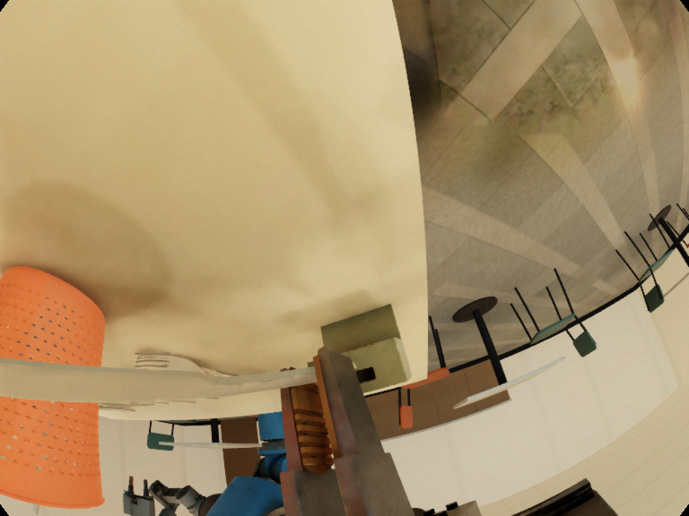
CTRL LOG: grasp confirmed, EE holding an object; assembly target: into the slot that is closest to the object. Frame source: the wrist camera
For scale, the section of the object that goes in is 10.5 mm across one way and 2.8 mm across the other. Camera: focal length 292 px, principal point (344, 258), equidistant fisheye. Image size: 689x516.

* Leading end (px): (353, 367)
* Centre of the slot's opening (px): (360, 376)
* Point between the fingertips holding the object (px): (314, 366)
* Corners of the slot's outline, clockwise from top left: (344, 373), (372, 365), (376, 379), (348, 386)
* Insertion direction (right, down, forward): [0.30, 0.31, 0.90]
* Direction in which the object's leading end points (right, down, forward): [0.47, 0.24, 0.85]
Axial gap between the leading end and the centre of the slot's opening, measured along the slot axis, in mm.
Unclear when looking along the axis: probably 0 to 12 mm. A look from the side would settle it.
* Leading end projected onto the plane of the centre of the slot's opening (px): (358, 366)
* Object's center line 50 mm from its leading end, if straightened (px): (308, 372)
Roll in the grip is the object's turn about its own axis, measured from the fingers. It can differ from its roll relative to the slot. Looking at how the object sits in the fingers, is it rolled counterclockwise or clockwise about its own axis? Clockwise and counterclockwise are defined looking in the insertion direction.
Counterclockwise
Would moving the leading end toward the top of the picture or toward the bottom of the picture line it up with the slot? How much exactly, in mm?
Down, 5.1 mm
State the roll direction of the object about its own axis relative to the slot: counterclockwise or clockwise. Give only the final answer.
Counterclockwise
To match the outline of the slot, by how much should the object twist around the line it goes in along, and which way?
Clockwise, 18°.
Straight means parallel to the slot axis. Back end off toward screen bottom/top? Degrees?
Toward screen bottom, 3°
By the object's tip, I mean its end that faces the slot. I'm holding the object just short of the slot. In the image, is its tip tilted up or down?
Up
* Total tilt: 11 degrees
